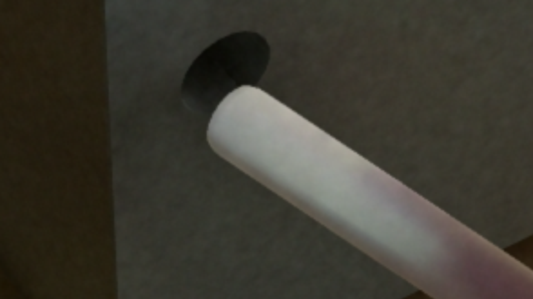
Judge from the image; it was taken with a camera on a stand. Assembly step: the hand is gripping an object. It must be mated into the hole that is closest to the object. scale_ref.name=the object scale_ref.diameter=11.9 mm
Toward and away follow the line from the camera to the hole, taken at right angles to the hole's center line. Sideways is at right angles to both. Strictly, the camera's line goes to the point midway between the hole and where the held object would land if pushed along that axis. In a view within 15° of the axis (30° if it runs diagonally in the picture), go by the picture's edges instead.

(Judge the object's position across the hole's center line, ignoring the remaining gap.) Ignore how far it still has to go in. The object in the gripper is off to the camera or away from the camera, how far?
To the camera, 5.4 mm.
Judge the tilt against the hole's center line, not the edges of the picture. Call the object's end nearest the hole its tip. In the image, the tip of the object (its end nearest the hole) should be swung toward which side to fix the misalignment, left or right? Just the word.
right
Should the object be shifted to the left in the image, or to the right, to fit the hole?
It should be shifted to the right.
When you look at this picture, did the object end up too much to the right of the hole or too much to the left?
left
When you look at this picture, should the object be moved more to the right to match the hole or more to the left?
right
